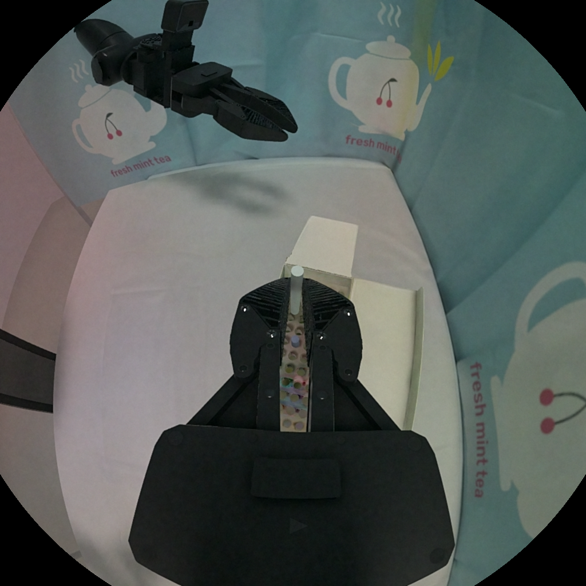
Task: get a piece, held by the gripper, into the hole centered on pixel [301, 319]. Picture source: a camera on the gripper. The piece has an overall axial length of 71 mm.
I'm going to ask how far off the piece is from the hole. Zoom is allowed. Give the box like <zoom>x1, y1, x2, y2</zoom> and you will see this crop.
<zoom>240, 260, 340, 360</zoom>
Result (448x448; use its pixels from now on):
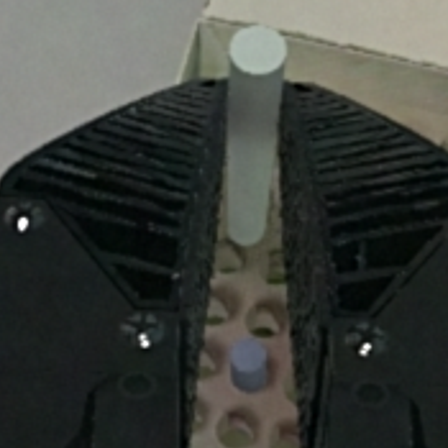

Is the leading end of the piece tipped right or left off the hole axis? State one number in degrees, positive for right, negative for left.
-1.8

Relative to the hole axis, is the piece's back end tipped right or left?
Right

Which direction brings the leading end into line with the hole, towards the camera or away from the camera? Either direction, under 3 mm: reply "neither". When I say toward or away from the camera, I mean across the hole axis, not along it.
Away

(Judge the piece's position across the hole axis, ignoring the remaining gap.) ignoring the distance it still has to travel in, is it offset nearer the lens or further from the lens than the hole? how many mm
nearer the lens, 4 mm
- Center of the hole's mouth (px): [276, 267]
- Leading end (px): [245, 228]
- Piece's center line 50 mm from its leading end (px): [253, 114]
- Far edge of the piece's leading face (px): [246, 211]
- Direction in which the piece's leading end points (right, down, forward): [-0.02, 0.45, 0.89]
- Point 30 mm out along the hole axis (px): [279, 220]
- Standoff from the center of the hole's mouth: 34 mm
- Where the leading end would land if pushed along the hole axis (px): [246, 281]
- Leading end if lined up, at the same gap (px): [279, 213]
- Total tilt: 1.9 degrees
